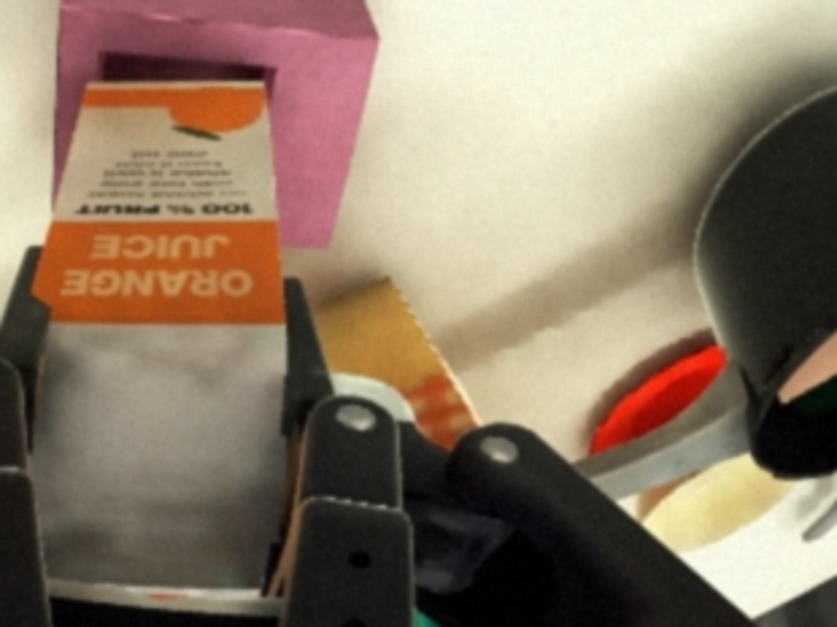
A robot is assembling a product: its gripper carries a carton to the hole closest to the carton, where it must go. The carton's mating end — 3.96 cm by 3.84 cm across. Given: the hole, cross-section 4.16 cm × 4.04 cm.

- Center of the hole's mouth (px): [178, 136]
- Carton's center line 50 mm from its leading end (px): [164, 314]
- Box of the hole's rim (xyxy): [88, 48, 277, 213]
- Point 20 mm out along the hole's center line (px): [174, 186]
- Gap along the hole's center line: 9.2 mm
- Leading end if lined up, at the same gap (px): [176, 158]
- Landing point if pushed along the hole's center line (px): [178, 135]

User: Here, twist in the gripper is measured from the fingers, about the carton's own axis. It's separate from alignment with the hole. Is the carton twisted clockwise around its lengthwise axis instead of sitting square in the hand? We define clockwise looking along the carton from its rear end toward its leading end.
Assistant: No

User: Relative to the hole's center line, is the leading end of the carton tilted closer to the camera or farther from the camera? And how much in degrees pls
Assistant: Closer, 0.1 degrees

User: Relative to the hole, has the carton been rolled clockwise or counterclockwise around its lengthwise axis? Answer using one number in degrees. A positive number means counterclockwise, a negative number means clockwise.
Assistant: +7.2

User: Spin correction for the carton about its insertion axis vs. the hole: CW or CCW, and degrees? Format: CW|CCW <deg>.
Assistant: CW 7.2

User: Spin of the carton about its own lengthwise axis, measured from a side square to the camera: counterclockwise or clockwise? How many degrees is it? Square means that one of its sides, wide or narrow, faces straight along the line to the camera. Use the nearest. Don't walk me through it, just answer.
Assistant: Counterclockwise, 4.7 degrees
